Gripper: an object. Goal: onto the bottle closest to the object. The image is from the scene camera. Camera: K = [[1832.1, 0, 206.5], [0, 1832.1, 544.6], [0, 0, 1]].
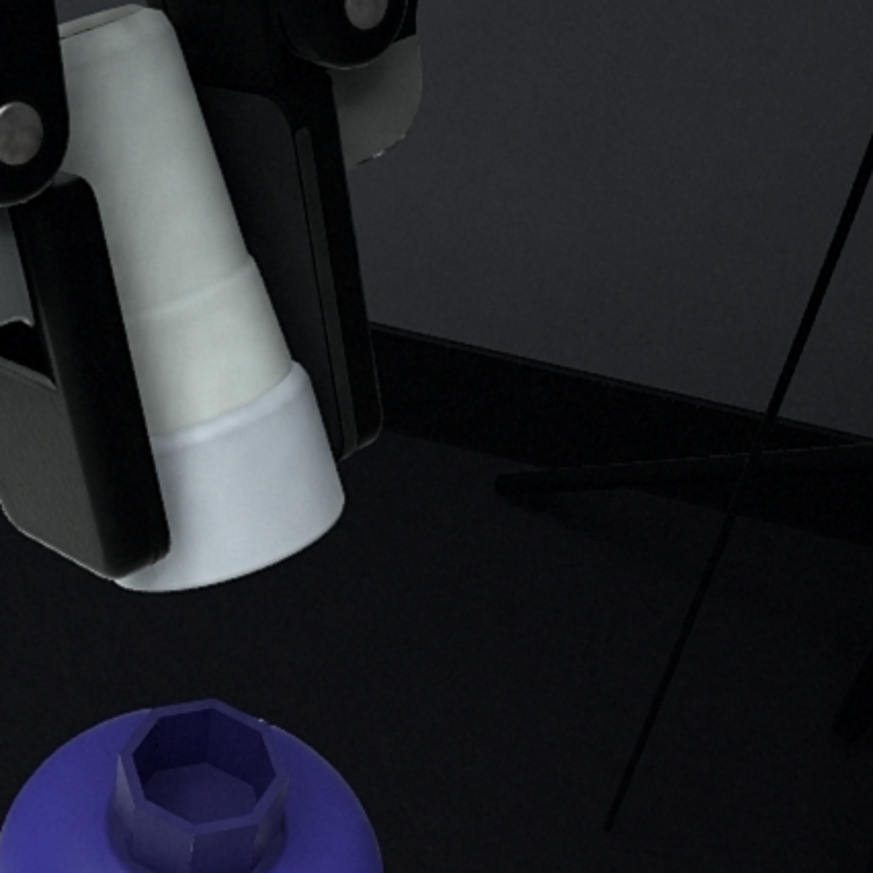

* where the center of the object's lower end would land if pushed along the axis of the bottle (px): (198, 762)

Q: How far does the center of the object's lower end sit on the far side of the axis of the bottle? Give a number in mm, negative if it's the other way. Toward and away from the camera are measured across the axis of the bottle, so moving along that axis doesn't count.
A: 0

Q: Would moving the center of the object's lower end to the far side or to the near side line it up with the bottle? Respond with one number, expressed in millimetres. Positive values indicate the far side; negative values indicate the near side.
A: 0
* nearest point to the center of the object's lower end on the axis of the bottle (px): (233, 539)

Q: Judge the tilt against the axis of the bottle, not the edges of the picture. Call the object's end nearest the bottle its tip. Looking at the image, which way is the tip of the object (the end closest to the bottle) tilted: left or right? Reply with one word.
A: right

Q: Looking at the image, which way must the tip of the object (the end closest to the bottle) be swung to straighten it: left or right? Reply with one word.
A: left
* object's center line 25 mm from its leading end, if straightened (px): (248, 346)
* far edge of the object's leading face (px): (251, 490)

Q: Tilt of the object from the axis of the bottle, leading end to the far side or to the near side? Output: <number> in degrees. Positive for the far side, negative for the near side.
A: -25.1
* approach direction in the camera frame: [-0.08, 0.69, 0.72]
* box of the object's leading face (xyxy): [107, 484, 345, 592]
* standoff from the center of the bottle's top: 38 mm
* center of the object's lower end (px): (225, 536)
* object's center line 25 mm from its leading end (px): (151, 302)
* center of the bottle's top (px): (204, 765)
